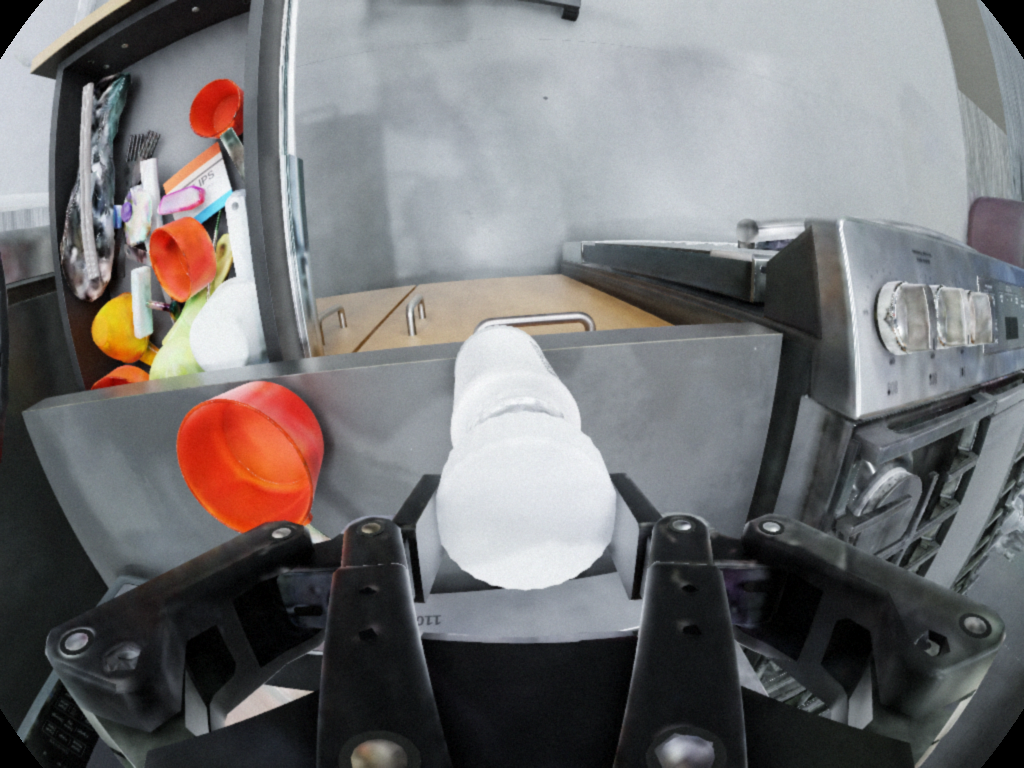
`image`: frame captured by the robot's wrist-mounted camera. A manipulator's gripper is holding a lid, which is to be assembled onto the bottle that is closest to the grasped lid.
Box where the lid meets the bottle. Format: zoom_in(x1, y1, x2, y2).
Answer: zoom_in(330, 360, 630, 660)
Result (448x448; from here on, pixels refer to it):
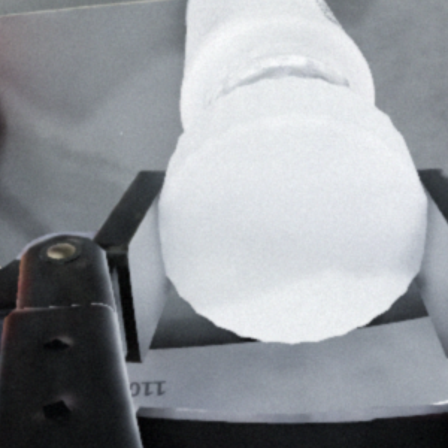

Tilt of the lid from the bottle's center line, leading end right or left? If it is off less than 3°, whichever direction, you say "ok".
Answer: Right

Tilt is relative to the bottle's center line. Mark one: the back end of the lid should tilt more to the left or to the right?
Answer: right

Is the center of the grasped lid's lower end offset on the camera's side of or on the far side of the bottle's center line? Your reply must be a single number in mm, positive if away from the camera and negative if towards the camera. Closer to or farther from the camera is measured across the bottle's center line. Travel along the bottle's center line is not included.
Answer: -2.1

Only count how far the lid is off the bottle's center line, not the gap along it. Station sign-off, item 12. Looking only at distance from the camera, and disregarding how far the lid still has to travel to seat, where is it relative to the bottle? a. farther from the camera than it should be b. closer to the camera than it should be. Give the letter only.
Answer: b

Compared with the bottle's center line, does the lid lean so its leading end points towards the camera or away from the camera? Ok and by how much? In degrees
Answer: Away, 7°

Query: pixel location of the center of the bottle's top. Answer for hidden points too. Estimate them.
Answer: x=286, y=134

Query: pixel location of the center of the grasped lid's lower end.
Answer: x=290, y=193

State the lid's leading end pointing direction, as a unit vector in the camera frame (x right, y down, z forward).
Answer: [0.00, -0.25, 0.97]

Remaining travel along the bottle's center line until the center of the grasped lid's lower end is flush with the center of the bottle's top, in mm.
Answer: 28.0 mm

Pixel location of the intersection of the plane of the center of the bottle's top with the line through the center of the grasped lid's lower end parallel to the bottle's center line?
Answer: x=275, y=129

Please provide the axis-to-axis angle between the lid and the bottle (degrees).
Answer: 8°
